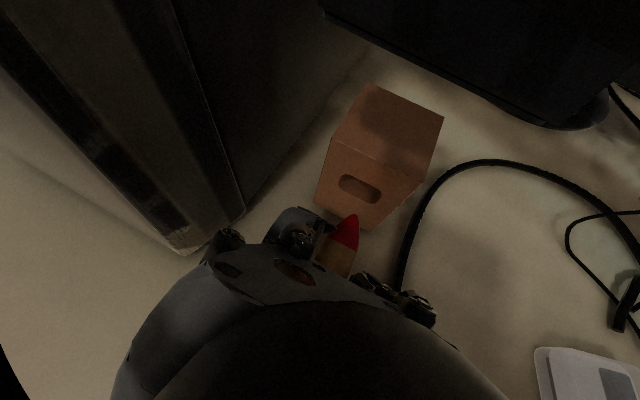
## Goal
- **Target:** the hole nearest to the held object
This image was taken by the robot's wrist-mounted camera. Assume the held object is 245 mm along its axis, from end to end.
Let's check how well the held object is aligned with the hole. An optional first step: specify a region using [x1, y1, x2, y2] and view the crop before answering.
[240, 130, 410, 300]
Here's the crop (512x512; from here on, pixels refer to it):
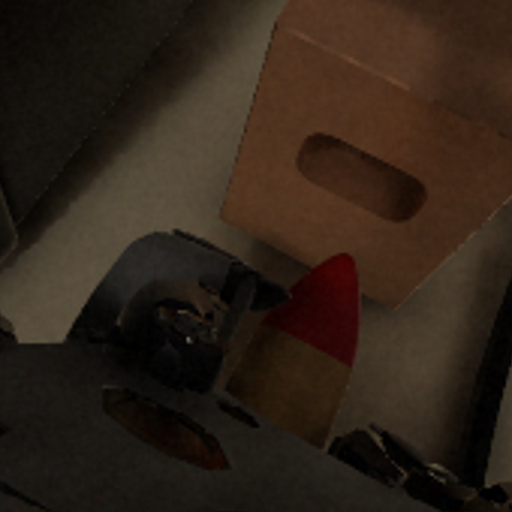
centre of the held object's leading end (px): [347, 255]
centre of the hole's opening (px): [359, 179]
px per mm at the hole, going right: 4.5
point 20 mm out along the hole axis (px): [324, 250]
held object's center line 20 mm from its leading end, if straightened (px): [313, 328]
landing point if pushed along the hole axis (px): [362, 222]
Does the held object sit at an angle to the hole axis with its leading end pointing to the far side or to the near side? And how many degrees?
6 deg to the near side
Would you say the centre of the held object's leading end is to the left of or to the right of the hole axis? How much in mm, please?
5 mm right
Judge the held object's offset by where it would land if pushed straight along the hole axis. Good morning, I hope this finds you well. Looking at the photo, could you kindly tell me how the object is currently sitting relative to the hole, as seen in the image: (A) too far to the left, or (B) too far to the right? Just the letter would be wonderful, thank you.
B
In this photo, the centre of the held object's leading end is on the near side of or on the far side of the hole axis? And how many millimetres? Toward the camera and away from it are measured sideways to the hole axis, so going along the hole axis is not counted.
16 mm to the far side
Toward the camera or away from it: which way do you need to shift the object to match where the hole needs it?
Toward
